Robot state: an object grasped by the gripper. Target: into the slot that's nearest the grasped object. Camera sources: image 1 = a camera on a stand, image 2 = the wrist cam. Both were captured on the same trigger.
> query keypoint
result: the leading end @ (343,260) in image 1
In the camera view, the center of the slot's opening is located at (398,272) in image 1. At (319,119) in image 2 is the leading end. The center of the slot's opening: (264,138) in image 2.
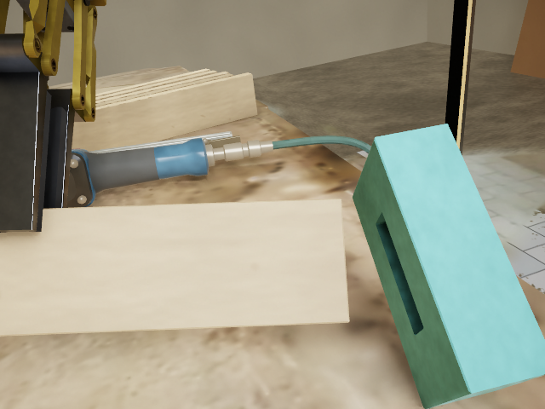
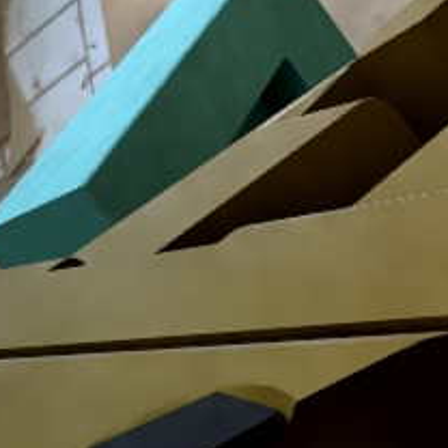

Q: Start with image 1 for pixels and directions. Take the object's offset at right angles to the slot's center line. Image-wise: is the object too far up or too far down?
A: Too far up
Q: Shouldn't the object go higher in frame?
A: No
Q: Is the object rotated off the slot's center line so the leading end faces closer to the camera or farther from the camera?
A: closer
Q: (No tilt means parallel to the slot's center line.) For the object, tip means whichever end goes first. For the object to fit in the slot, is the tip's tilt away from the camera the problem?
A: No
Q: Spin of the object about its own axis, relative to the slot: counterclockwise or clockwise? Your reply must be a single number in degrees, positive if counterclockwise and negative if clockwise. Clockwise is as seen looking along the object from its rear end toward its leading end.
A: -13
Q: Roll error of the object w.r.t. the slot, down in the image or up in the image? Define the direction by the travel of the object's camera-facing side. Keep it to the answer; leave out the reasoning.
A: down
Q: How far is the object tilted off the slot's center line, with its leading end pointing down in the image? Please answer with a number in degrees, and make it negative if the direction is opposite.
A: 10
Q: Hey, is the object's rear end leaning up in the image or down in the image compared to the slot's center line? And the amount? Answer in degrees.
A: 10 deg up
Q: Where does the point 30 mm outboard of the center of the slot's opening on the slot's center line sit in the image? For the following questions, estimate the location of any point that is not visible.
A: (337,286)
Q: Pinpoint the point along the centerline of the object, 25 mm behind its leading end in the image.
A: (290,262)
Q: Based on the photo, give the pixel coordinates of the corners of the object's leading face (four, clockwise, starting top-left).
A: (341,198), (349,322), (345,322), (337,204)
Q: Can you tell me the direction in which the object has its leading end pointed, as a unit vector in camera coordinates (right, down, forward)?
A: [1.00, -0.03, 0.02]
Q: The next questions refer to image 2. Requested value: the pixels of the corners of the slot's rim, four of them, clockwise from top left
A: (285,55), (317,98), (240,234), (201,186)
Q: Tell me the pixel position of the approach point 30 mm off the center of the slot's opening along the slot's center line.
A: (359,96)
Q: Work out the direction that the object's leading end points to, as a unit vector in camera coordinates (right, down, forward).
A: [-0.69, 0.18, 0.70]
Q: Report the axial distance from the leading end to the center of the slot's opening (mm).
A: 24
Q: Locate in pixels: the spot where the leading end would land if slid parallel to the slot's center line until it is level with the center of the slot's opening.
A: (242,153)
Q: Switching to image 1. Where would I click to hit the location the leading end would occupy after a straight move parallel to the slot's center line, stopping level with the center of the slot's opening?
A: (392,249)
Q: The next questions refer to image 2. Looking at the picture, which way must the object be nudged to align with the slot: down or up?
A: Up
